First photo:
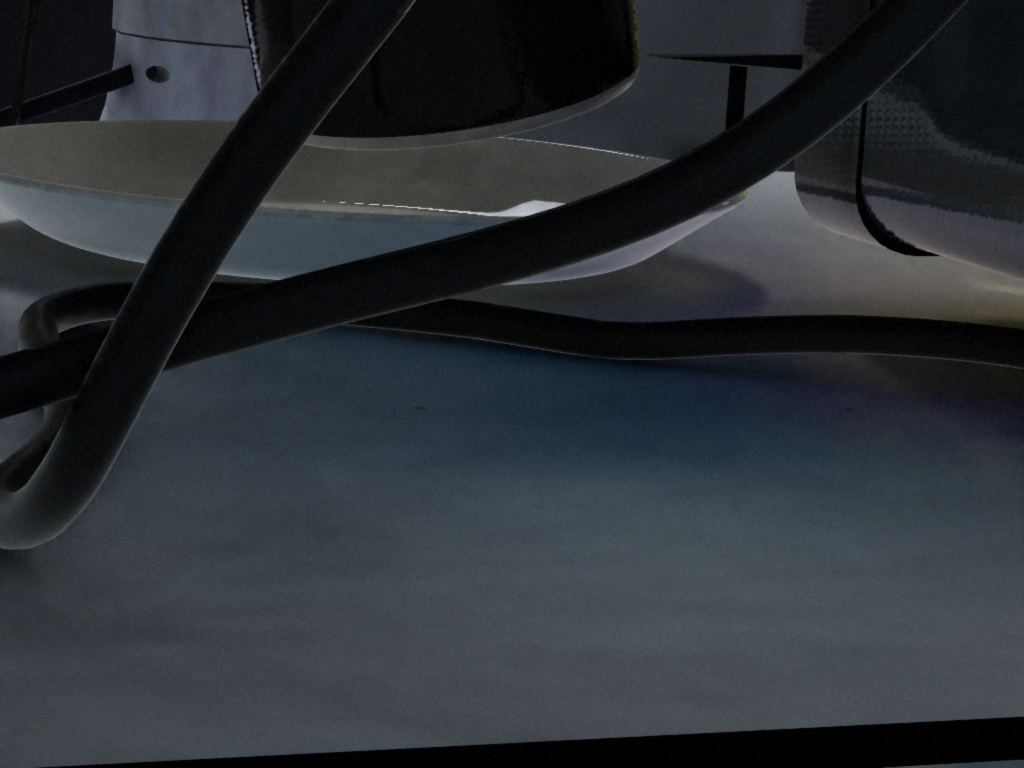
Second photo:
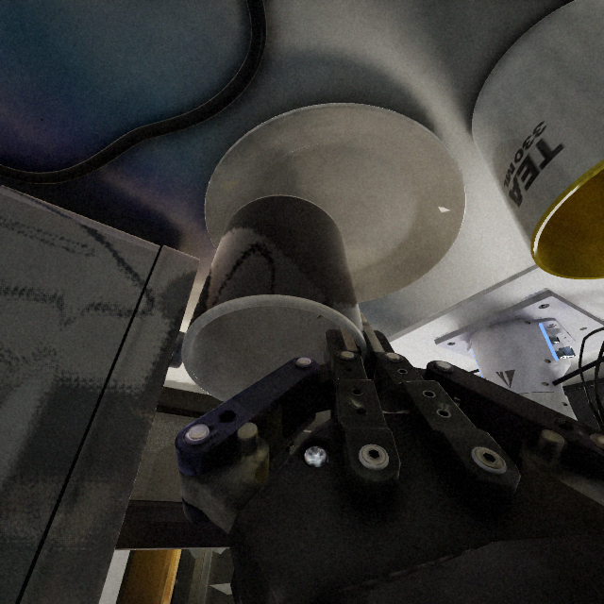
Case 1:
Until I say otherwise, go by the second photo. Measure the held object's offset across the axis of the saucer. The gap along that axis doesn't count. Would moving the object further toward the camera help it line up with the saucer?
No

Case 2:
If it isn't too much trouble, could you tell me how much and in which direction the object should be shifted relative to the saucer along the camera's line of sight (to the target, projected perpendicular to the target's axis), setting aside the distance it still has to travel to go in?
4.4 mm away from the camera

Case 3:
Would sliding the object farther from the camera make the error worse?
No

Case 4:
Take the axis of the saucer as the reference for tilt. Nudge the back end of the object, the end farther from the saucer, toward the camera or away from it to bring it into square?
Away from it

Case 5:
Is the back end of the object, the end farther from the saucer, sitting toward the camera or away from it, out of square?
Toward the camera

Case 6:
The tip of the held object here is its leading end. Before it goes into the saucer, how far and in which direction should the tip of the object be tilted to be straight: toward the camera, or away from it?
14° toward the camera

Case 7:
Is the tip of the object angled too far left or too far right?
Too far left

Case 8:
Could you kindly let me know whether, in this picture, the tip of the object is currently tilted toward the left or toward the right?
The tip is tilted toward the left.

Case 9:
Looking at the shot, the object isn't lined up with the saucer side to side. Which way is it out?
Left

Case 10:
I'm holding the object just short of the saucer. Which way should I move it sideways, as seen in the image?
Right.

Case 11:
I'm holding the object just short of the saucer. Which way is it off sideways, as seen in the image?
Left.
